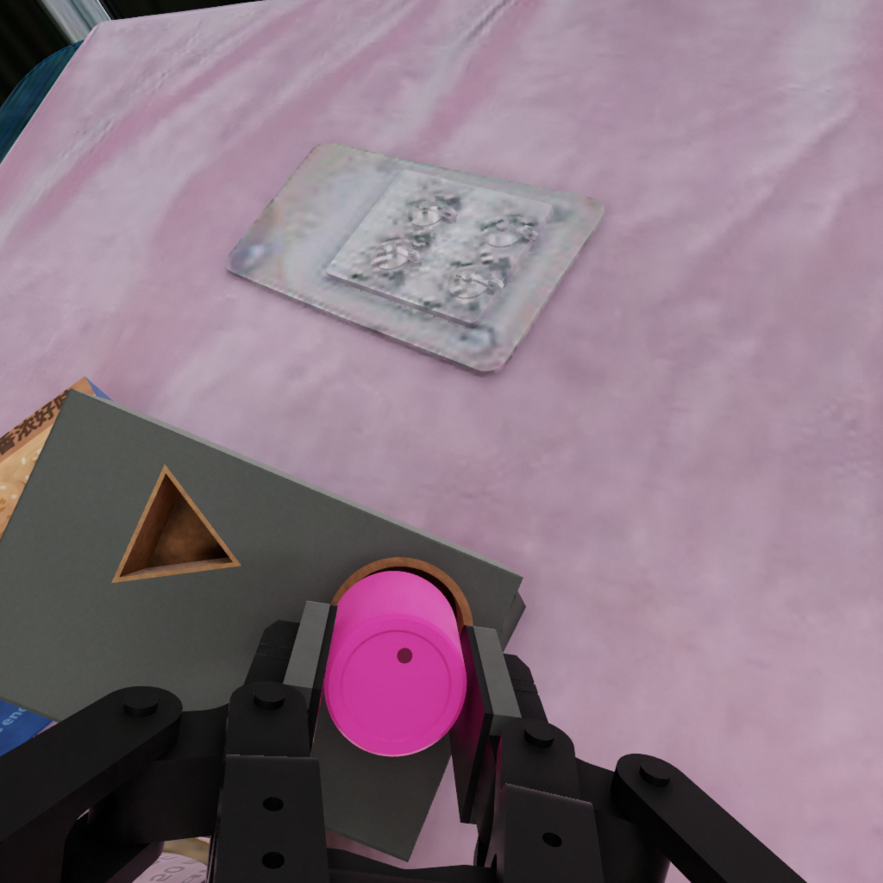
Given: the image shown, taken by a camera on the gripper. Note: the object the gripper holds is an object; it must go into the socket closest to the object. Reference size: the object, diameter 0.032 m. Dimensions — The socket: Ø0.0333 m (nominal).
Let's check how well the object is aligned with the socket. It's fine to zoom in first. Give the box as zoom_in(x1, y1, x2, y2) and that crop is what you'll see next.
zoom_in(300, 530, 530, 760)
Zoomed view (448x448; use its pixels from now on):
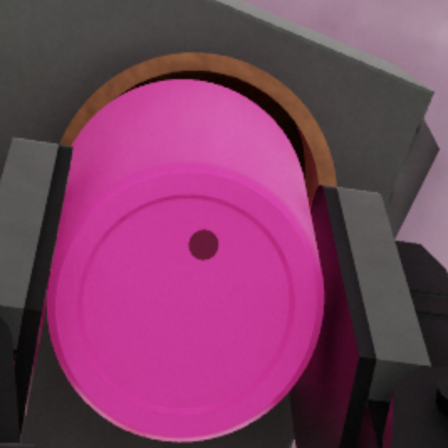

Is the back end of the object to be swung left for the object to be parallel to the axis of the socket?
yes

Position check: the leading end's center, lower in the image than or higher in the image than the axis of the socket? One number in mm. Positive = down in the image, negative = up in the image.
-0.2

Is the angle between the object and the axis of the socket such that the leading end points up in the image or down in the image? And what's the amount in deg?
2° up

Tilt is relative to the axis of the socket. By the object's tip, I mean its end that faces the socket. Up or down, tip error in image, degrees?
Up 2°

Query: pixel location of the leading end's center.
[181, 202]

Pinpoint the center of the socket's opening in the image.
[194, 196]

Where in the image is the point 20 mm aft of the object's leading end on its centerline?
[187, 241]

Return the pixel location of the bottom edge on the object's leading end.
[180, 328]

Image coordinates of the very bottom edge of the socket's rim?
[193, 325]

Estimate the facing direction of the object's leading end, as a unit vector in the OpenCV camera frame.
[-0.09, 0.03, 1.00]

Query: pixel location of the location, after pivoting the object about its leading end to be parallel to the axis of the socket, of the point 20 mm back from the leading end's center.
[182, 235]

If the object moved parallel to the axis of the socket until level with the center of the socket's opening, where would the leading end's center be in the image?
[181, 194]
